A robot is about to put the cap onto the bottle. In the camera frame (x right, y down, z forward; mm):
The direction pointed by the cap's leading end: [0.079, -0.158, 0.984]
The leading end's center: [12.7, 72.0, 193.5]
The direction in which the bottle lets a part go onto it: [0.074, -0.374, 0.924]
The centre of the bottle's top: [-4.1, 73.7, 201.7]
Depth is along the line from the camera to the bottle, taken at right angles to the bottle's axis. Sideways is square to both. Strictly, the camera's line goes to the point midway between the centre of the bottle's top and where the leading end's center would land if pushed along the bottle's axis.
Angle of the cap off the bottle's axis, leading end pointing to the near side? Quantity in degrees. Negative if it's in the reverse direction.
-13
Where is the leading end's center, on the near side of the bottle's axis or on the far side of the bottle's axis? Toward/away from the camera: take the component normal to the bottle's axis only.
Near side
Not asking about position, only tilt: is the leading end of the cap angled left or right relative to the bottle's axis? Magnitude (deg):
Right, 1 degree
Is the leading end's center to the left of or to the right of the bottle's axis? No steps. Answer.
Right
